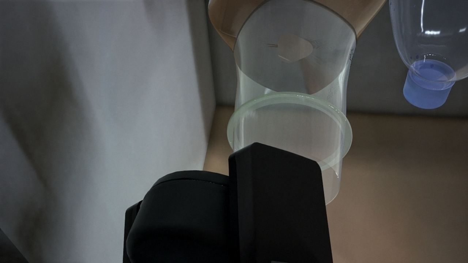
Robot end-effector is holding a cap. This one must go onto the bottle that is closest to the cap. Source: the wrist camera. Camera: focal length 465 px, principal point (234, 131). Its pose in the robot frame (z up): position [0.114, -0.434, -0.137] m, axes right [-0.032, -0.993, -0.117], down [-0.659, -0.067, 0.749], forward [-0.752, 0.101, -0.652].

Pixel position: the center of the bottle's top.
(285, 186)
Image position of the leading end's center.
(223, 221)
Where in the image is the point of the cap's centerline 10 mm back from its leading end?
(210, 257)
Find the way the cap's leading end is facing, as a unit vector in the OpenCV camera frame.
[0.30, -0.70, 0.65]
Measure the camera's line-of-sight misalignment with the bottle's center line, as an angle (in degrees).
55 degrees
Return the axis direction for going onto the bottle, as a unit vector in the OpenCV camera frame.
[0.12, -0.75, 0.65]
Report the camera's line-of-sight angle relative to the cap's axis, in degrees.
60 degrees
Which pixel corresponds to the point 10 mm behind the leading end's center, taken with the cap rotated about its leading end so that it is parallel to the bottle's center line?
(218, 259)
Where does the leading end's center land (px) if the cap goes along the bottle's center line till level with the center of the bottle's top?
(232, 161)
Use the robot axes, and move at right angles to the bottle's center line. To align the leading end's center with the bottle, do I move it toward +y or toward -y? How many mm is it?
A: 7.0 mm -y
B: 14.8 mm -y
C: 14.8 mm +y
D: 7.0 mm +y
B
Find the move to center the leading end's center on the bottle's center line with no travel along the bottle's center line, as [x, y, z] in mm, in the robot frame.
[-9.8, -14.8, 0.0]
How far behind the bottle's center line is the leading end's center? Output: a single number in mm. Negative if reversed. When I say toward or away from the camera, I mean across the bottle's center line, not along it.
-9.0
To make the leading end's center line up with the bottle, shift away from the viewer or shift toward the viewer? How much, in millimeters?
away, 9.0 mm
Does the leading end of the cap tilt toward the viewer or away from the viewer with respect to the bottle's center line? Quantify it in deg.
away, 2 degrees
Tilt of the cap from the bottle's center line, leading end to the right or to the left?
right
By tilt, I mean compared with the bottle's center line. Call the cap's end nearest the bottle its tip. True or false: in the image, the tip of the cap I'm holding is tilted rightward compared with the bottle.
True
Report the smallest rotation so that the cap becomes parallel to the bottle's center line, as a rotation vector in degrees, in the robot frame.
[11, -2, 0]
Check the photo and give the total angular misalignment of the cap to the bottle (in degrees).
11 degrees
